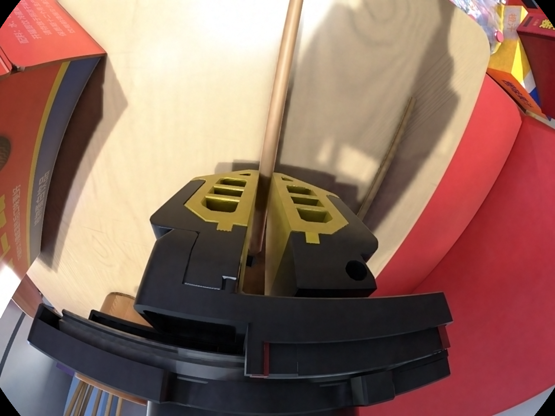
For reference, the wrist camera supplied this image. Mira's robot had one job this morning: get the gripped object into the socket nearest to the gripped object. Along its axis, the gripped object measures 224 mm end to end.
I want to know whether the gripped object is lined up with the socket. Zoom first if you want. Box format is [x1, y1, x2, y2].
[200, 190, 300, 290]
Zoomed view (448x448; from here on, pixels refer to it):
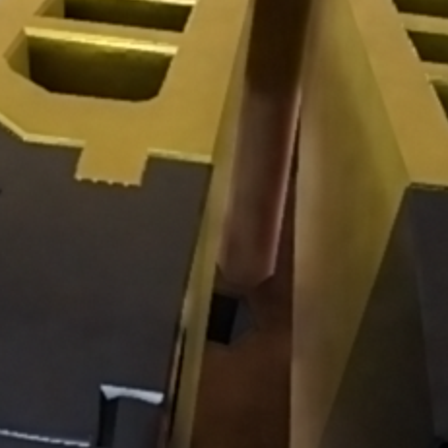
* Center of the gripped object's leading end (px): (245, 267)
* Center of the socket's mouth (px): (216, 317)
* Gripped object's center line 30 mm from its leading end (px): (272, 77)
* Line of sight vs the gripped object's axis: 48 degrees
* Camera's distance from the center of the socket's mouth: 13.7 cm
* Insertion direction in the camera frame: [-0.23, 0.79, 0.57]
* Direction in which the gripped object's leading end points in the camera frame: [-0.16, 0.84, 0.51]
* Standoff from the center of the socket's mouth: 4.9 mm
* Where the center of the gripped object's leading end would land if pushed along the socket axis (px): (239, 291)

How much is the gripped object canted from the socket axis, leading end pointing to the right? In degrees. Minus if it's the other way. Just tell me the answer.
4

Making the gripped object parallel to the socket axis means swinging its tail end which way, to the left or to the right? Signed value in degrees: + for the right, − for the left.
4

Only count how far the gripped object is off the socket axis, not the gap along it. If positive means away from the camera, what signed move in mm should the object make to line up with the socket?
-5.6 mm

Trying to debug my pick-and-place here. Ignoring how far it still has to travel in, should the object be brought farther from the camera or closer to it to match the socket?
Closer

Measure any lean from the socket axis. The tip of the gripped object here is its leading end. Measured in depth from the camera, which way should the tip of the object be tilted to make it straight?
Away from the camera

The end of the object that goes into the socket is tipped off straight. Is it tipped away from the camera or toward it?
toward
